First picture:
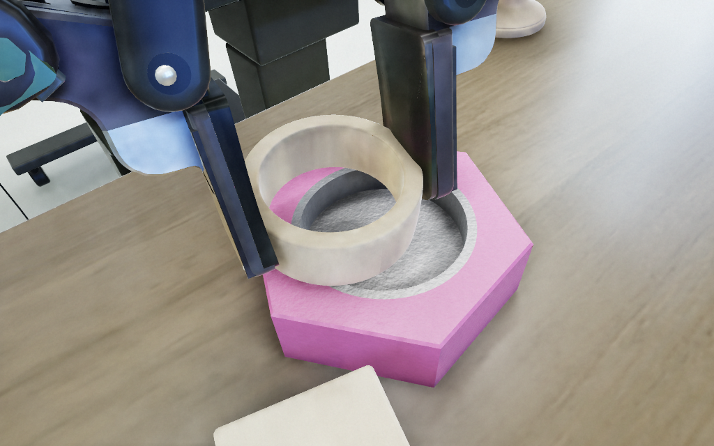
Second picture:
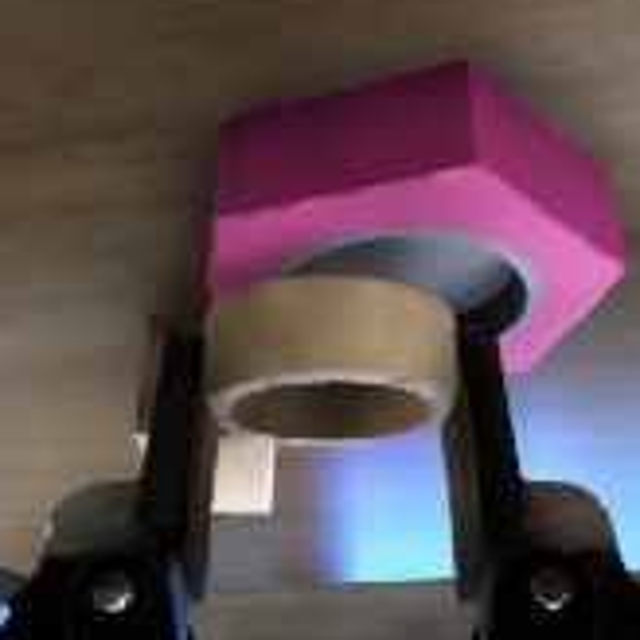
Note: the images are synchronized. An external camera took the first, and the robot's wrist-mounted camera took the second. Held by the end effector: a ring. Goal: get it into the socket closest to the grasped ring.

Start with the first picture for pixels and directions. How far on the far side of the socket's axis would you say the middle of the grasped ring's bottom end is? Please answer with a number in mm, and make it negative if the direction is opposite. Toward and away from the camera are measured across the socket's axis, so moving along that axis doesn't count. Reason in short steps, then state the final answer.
The first picture: leading end at (333, 214), socket at (382, 221)
The second picture: leading end at (329, 328), socket at (399, 310)
Let g be the gap along the axis, d the offset away from the first picture's camera, and s the offset to the right in the first picture
s ≈ -12.3 mm
In the first picture it looks 1.7 mm out along the axis: 0.68 g + 0.73 d + 0.06 s = 1.7
In the second picture it looks 2.5 mm out along the axis: 0.87 g - 0.43 d + 0.26 s = 2.5
Solving: g = 5.6 mm, d = -1.9 mm
Answer: -1.9
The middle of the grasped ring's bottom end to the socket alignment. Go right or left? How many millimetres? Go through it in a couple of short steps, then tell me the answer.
Leading end at (333, 214), socket at (382, 221)
Gap along the axis ≈ 5.6 mm
Pushed straight in, it lands at (335, 229)
Its miss has a component of 47.8 px left
Scale that way ≈ 3.87 px/mm
Offset = 47.8 / 3.87 = 12.4 mm
Answer: 12.4 mm right
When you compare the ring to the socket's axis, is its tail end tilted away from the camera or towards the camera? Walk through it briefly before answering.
Leading end at (333, 214)
10 mm back along its center line: (332, 187)
If it were straight, that would be at (329, 185)
The difference has a component of 2.6 px towards the camera
At about 2.94 px/mm, that's 2.6 / 2.94 = 0.9 mm
Its tail end leans asin(0.9 / 10) = 5° that way, so its leading end points away from the camera
Answer: towards
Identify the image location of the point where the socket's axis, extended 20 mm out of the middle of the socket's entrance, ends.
(382, 161)
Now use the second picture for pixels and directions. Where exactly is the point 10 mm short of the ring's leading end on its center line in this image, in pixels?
(330, 385)
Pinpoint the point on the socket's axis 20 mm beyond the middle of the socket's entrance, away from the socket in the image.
(404, 417)
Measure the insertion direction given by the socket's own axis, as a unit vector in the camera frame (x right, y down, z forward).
[-0.01, -0.90, 0.44]
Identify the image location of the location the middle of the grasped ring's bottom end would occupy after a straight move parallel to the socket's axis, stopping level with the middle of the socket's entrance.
(329, 299)
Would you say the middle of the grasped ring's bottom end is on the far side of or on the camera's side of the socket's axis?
camera's side
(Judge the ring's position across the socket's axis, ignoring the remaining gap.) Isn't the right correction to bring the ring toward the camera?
No
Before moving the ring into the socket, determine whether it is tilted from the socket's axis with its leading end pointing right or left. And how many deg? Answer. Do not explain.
0°
